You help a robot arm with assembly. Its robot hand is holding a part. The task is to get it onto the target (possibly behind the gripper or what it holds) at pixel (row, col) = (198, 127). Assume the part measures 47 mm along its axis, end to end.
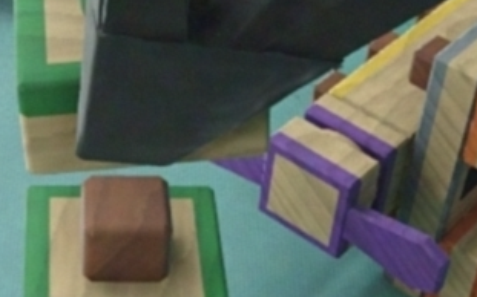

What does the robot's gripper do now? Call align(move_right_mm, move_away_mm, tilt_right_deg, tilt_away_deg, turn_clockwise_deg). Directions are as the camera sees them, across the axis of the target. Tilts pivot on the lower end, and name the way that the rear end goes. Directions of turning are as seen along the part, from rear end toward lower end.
align(-0.7, 4.3, 5, 0, 2)
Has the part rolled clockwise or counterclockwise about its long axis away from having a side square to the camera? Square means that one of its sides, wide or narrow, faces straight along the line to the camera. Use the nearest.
counterclockwise
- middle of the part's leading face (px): (138, 94)
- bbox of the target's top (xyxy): [84, 170, 172, 228]
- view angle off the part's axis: 50°
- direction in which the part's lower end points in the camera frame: [0.07, 0.79, 0.62]
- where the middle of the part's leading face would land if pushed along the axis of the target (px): (130, 219)
